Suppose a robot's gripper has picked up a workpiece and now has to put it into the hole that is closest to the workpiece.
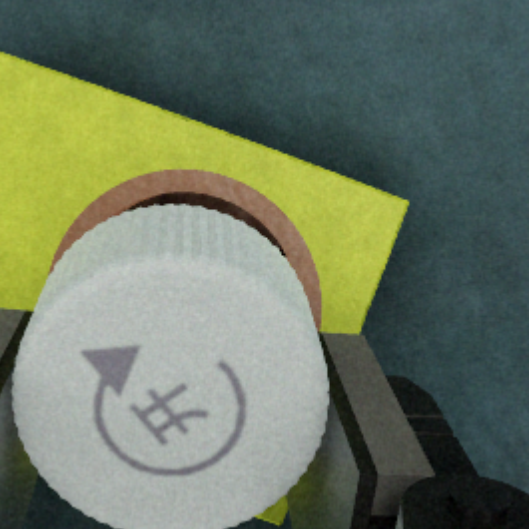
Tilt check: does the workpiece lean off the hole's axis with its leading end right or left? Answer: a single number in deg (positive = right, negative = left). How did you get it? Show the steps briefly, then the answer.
Leading end at (173,337)
10 mm back along its center line: (171,374)
If it were straight, that would be at (166,353)
The difference has a component of 4.6 px right
At about 9.56 px/mm, that's 4.6 / 9.56 = 0.5 mm
Its rear end leans asin(0.5 / 10) = 3° that way, so its leading end points left
Final answer: -3
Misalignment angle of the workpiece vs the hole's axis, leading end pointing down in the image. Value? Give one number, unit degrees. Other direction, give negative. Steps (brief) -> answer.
Leading end at (173,337)
10 mm back along its center line: (171,374)
If it were straight, that would be at (166,353)
The difference has a component of 21.4 px down in the image
At about 9.4 px/mm, that's 21.4 / 9.4 = 2.3 mm
Its rear end leans asin(2.3 / 10) = 13° that way, so its leading end points up in the image
Final answer: -13
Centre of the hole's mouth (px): (182,309)
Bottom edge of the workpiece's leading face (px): (175,458)
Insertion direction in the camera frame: [0.03, -0.09, 1.00]
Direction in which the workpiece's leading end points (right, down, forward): [-0.02, -0.32, 0.95]
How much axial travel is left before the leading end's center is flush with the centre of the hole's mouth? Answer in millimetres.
Can't tell exactly from nearly end-on: probably 15 to 29 mm. A side view would help.
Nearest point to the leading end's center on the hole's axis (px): (169,337)
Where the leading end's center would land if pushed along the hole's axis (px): (185,309)
